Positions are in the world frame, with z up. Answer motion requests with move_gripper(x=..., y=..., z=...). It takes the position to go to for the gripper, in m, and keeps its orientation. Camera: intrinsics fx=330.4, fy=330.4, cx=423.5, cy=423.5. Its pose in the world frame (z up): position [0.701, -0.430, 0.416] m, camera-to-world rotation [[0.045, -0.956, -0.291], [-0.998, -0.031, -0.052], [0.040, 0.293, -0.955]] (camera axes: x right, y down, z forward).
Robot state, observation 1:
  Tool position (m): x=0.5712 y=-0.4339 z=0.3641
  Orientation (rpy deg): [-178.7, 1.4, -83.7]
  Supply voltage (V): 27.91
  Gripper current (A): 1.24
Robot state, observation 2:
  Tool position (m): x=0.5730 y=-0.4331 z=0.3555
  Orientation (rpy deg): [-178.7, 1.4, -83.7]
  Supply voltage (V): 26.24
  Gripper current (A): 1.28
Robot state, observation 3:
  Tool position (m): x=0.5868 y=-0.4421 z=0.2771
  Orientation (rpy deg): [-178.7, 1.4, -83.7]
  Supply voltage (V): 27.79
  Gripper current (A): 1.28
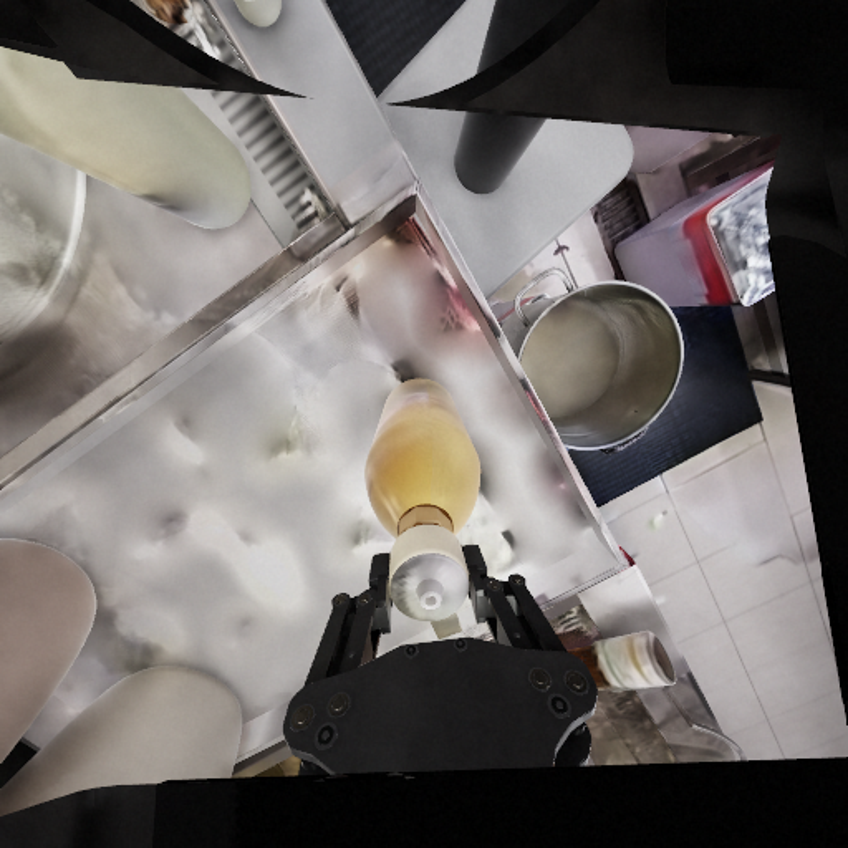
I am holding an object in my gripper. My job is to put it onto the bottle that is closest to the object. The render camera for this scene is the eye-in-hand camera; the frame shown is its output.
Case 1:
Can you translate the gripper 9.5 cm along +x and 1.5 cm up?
move_gripper(x=0.6818, y=-0.4421, z=0.2921)
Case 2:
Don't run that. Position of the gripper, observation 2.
x=0.5730 y=-0.4331 z=0.3555
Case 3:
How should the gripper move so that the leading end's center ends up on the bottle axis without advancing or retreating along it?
move_gripper(x=0.5849, y=-0.4424, z=0.2771)
